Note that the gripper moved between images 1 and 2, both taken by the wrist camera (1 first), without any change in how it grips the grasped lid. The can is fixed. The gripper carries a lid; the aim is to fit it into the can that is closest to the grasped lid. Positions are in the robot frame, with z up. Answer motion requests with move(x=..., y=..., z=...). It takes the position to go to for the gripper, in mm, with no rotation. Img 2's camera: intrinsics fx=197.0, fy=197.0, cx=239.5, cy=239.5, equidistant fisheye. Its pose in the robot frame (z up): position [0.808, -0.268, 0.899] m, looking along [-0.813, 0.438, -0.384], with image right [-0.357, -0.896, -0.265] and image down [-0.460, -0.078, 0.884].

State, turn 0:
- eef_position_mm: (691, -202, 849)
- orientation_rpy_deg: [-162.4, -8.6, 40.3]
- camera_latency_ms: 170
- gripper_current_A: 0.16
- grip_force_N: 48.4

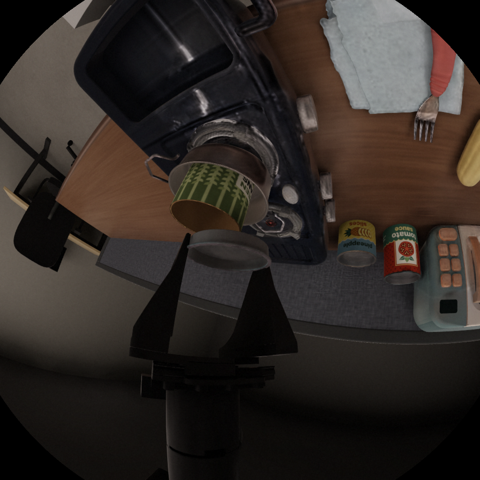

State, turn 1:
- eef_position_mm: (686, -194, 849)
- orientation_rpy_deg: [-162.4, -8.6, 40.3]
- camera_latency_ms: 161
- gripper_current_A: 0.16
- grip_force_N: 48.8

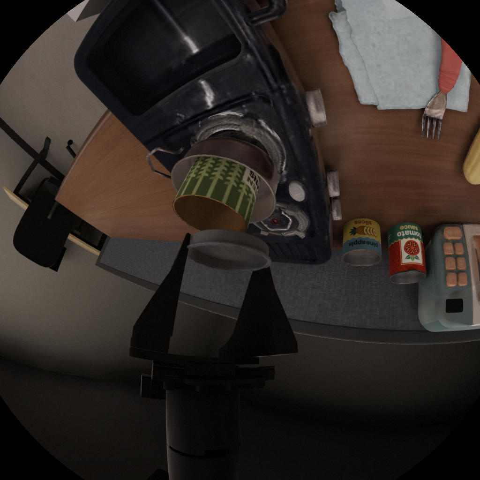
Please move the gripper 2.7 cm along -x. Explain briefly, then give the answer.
Now at (686, -194, 849)
Move by (-27, 0, 0)
x: 686 - 27 = 659
y: -194 + 0 = -194
z: 849 + 0 = 849
So: move(x=659, y=-194, z=849)
